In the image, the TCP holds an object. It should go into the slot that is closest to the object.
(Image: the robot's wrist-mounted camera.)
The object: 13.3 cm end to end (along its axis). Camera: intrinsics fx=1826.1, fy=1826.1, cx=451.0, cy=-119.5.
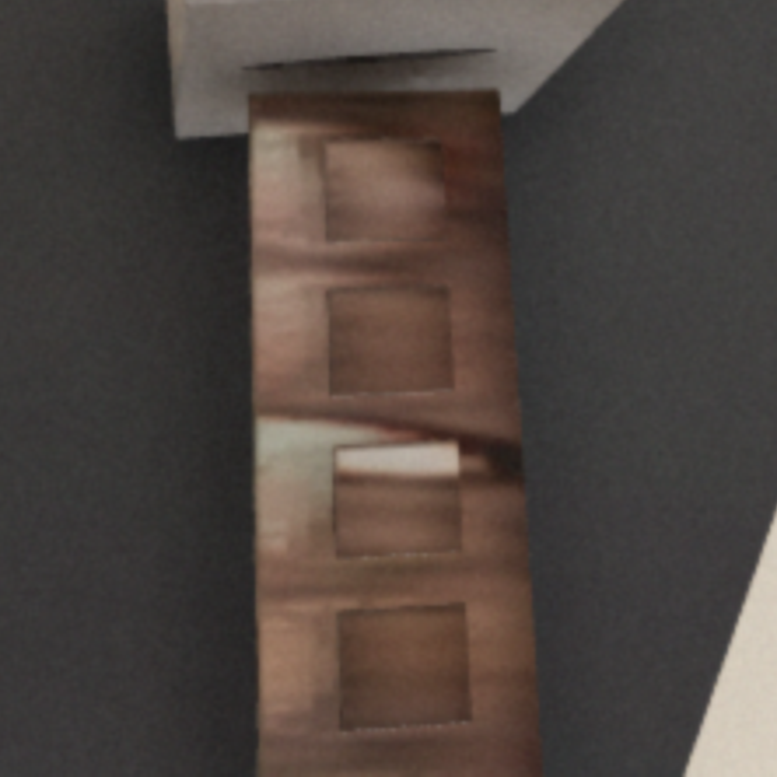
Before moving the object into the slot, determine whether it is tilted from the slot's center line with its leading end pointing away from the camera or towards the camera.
Away

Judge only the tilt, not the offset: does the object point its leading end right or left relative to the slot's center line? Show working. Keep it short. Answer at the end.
Leading end at (374,91)
50 mm back along its center line: (393,573)
If it were straight, that would be at (419,570)
The difference has a component of 26.1 px left
At about 9.81 px/mm, that's 26.1 / 9.81 = 2.7 mm
Its tail end leans asin(2.7 / 50) = 3° that way, so its leading end points right
Answer: Right
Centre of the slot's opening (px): (371,58)
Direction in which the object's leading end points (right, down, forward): [-0.05, -0.94, 0.33]
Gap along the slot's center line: 3.8 mm
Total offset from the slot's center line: 0.3 mm
